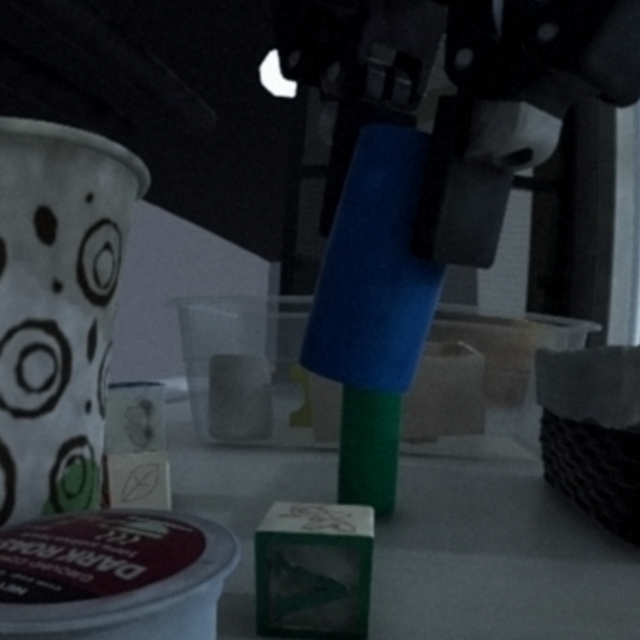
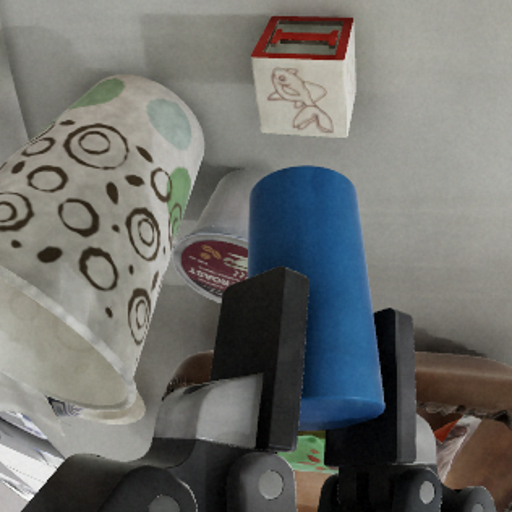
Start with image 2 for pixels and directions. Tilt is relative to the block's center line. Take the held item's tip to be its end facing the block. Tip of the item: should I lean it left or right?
Right.
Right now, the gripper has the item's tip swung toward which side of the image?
Left
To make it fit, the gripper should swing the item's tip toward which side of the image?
Right
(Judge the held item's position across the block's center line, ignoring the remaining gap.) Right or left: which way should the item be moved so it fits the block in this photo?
left
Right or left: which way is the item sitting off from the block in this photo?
right
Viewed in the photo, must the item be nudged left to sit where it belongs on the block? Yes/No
Yes
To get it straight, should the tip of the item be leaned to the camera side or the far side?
Lean it 5° to the far side.
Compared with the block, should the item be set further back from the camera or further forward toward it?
Further forward
